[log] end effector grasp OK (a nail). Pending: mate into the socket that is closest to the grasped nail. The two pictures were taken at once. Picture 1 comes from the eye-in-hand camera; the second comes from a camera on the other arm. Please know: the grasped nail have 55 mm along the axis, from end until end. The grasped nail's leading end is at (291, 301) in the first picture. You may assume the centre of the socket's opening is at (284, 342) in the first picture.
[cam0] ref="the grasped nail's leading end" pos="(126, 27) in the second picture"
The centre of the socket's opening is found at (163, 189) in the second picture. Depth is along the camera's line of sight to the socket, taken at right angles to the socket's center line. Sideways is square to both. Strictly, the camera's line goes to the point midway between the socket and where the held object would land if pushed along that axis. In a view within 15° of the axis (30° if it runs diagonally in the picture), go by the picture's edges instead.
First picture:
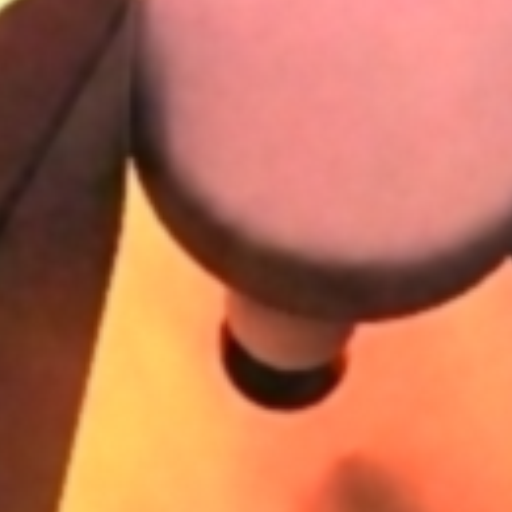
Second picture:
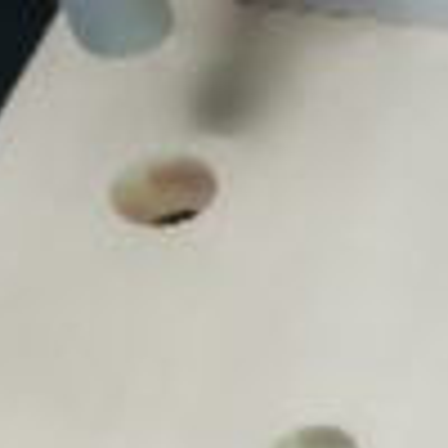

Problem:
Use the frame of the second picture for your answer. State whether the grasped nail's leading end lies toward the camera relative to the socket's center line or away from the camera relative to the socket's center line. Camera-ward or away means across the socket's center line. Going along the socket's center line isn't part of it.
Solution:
away
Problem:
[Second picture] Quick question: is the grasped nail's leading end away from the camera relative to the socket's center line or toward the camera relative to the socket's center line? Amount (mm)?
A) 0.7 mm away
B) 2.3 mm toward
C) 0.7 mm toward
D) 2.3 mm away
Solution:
D
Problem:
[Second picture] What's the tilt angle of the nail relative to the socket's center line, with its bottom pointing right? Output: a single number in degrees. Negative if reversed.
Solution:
2
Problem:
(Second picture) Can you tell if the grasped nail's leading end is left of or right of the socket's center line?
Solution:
right
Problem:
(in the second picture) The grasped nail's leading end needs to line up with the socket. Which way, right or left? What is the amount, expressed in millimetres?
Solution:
3.1 mm left
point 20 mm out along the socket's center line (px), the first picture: (284, 287)
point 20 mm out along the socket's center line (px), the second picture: (123, 83)
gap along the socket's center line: 27.2 mm
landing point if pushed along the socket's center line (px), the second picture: (180, 174)
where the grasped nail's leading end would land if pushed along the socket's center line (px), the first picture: (290, 375)
